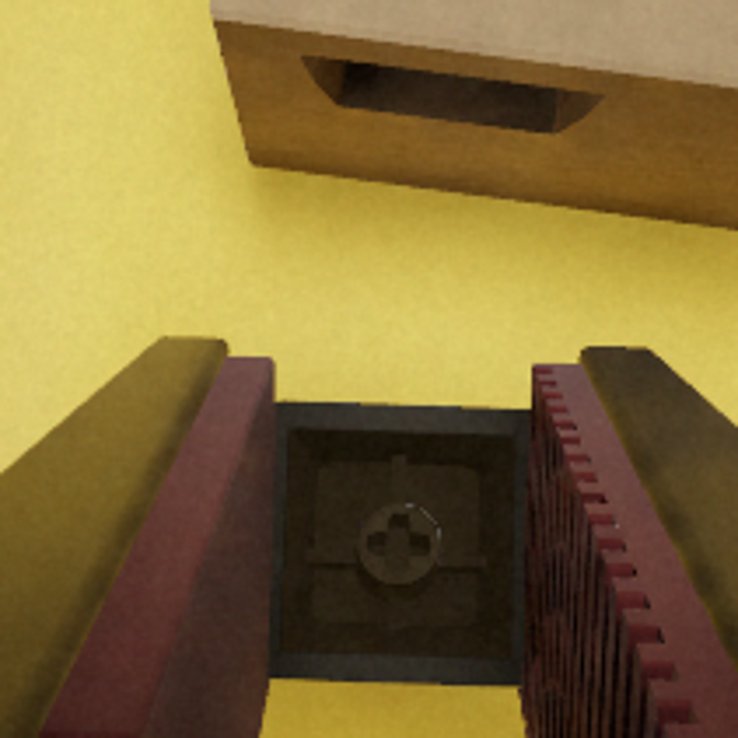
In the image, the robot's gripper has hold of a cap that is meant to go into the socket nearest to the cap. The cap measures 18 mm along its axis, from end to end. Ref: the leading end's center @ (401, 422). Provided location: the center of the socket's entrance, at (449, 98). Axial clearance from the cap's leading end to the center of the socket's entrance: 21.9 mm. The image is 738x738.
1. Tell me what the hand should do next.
Tilt the cap's tail end 6° left and 11° to the far side, pivoting on its leading end. Then guide it straight in.
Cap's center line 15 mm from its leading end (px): (394, 645)
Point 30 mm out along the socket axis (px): (388, 543)
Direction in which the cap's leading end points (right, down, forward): [0.03, -0.97, 0.24]
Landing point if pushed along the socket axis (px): (445, 98)
